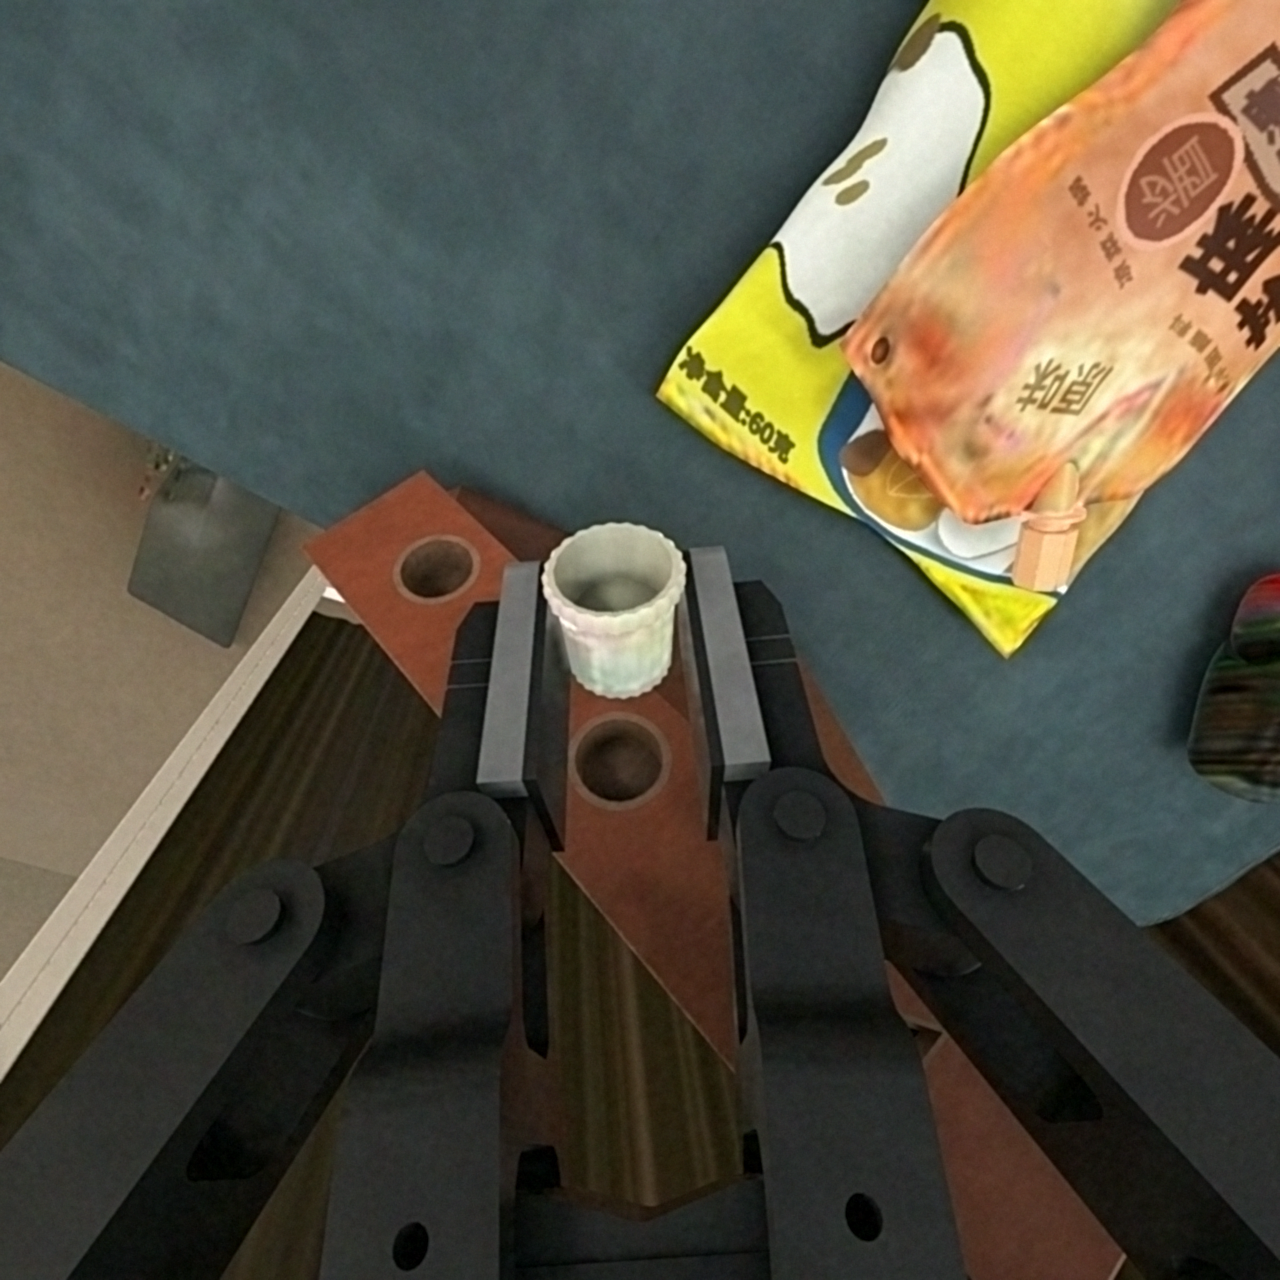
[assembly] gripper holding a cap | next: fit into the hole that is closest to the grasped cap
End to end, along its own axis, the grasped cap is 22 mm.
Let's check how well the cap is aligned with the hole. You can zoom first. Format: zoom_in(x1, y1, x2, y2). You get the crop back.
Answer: zoom_in(480, 480, 820, 820)
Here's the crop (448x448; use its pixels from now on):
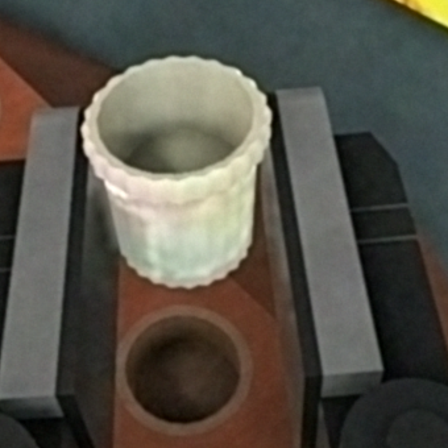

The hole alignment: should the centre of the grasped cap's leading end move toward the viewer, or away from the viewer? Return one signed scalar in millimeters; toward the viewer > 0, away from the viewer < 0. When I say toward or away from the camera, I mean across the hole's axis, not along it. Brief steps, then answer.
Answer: Leading end at (185, 240), hole at (182, 367)
Gap along the axis ≈ 34.9 mm
Pushed straight in, it lands at (202, 342)
Its miss has a component of 20.8 px away from the viewer
Scale that way ≈ 5.96 px/mm
Offset = 20.8 / 5.96 = 3.5 mm
=> +3.5

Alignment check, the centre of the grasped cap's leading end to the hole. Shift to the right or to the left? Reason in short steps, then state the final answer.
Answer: Leading end at (185, 240), hole at (182, 367)
Gap along the axis ≈ 34.9 mm
Pushed straight in, it lands at (202, 342)
Its miss has a component of 24.1 px to the right
Scale that way ≈ 6.3 px/mm
Offset = 24.1 / 6.3 = 3.8 mm
=> left

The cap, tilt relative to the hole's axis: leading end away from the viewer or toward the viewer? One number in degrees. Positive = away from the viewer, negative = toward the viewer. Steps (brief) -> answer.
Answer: If it were straight, the cap would be seen about 28° from end-on
It's seen about 37° from end-on
Its tail end leans 37 - 28 = 9° away from the viewer, so its leading end points toward the viewer
=> -9

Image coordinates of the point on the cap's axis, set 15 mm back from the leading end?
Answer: (175, 159)

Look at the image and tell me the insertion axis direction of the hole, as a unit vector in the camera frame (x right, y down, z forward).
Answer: [0.05, 0.50, 0.87]

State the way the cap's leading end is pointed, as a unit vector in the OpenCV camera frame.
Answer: [0.06, 0.63, 0.77]
